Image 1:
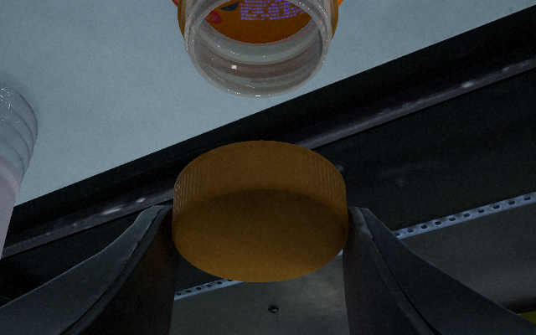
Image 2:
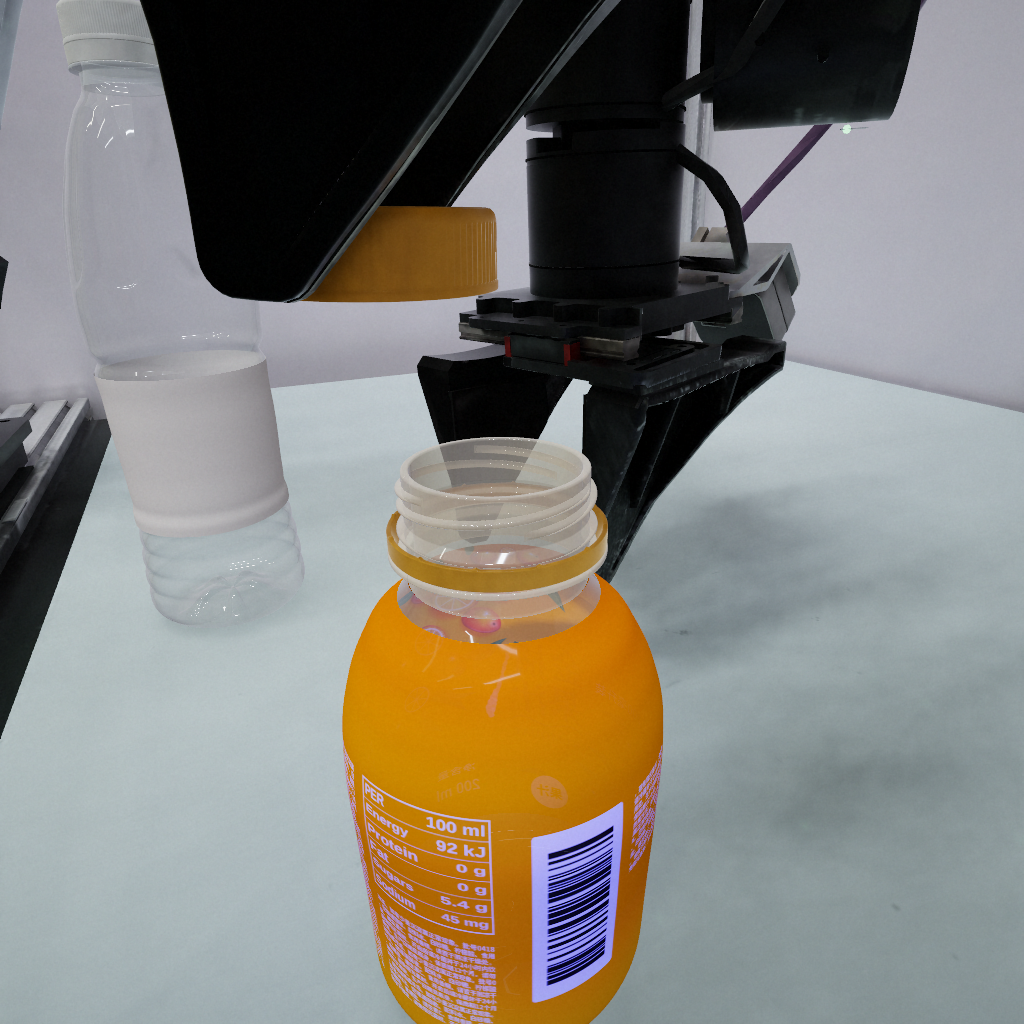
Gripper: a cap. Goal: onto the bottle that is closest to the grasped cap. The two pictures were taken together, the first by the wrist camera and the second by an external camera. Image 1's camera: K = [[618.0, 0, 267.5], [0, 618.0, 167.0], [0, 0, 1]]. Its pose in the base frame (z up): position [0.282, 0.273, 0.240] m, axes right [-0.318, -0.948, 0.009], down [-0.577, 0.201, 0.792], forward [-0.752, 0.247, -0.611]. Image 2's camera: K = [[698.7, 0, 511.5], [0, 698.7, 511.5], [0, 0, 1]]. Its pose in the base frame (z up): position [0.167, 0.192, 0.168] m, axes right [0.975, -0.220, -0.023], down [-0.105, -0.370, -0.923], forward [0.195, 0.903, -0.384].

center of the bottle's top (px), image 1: (258, 49)
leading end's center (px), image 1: (259, 197)
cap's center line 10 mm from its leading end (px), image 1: (260, 233)
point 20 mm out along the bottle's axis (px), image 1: (258, 112)
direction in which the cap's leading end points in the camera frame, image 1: [-0.02, -0.77, 0.64]
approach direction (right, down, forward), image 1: [-0.01, -0.79, 0.61]
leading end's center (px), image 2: (375, 287)
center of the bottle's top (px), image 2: (496, 463)
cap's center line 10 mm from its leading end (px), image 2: (370, 220)
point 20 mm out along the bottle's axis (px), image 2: (492, 347)
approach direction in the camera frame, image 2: [0.02, 0.92, 0.38]
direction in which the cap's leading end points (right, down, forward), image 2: [-0.01, 0.92, 0.40]
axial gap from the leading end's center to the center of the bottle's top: 29.7 mm
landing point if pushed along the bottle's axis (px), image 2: (391, 462)
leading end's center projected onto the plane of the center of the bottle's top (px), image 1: (259, 104)
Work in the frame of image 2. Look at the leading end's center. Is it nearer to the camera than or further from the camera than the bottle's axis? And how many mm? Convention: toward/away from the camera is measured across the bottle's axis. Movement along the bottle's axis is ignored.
further, 3.8 mm
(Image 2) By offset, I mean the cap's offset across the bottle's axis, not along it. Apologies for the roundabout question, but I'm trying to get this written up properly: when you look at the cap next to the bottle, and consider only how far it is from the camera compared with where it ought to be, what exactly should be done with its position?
Move it closer to the camera
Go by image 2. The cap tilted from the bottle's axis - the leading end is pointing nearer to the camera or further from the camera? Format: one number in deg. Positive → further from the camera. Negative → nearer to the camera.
+1
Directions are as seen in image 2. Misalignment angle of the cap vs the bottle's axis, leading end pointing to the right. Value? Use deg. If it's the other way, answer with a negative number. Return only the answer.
-2
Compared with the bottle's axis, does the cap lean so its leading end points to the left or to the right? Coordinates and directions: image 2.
left
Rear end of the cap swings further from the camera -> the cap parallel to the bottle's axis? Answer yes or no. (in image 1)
yes
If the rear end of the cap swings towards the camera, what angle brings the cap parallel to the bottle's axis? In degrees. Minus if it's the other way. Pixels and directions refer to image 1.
-2
